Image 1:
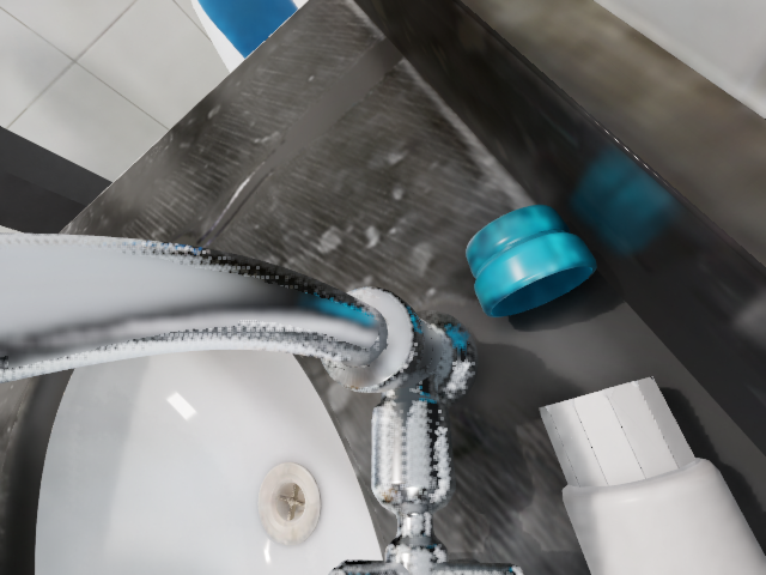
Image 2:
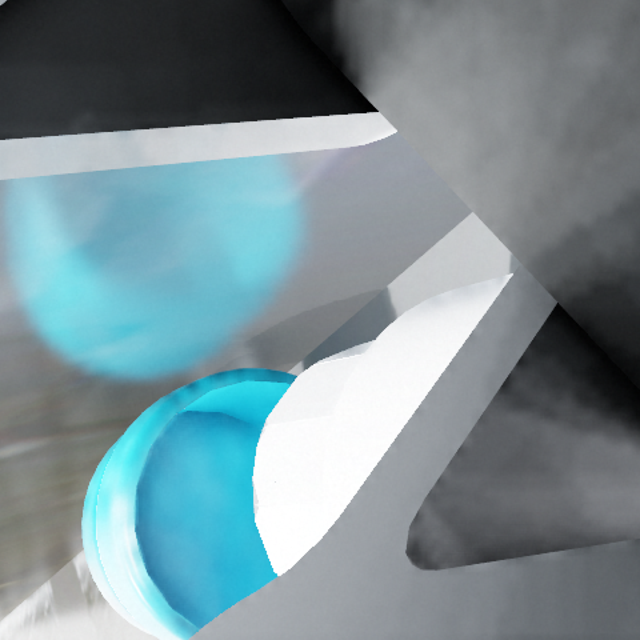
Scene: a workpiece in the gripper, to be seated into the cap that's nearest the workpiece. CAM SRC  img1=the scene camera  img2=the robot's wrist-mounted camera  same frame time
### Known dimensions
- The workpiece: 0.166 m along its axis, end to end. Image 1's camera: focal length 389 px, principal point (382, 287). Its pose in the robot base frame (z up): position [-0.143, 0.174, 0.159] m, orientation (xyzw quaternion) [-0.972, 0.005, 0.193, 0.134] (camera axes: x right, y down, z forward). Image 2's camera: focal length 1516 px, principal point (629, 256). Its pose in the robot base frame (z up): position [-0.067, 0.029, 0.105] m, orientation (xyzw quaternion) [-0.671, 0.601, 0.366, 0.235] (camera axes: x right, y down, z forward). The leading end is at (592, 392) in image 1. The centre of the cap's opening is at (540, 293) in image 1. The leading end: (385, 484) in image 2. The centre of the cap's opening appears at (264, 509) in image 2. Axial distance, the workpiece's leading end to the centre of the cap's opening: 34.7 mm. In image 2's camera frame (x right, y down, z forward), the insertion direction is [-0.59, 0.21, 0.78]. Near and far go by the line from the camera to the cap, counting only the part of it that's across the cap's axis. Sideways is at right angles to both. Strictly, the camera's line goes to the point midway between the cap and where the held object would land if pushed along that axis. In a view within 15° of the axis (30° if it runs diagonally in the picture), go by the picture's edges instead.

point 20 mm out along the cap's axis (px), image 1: (568, 348)
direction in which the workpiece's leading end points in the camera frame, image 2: [-0.60, 0.15, 0.79]
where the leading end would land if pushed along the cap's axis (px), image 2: (266, 507)
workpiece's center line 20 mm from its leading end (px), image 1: (624, 461)

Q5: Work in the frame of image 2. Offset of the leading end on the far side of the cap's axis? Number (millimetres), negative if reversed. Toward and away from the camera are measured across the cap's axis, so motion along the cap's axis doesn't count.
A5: 0.3

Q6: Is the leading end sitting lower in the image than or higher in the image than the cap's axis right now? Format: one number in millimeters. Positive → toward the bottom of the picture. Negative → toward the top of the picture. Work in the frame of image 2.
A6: -0.2
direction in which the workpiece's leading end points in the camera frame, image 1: [-0.25, -0.89, 0.38]
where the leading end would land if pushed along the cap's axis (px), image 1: (540, 293)
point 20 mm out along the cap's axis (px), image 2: (328, 497)
